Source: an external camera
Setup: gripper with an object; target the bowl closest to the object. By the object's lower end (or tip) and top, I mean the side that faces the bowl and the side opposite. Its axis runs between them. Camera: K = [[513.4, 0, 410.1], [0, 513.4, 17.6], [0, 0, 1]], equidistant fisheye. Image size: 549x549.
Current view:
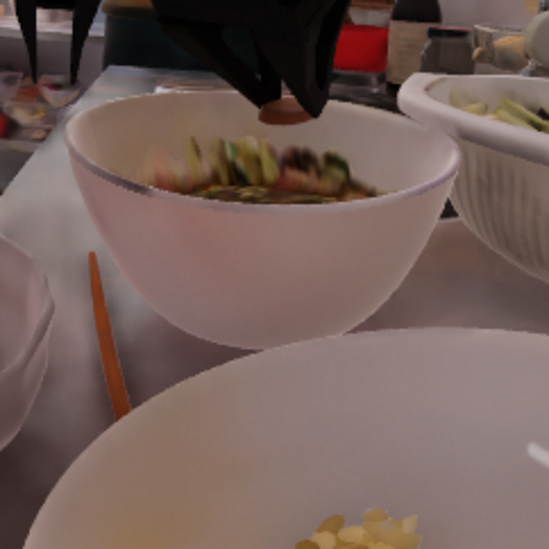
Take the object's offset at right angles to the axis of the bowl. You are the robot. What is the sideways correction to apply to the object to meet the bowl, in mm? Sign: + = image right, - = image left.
-13.4 mm
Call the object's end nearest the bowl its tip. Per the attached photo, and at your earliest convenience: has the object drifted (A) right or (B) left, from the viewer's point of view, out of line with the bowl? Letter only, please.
A
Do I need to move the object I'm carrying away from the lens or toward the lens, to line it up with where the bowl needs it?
I need to move it toward the lens.
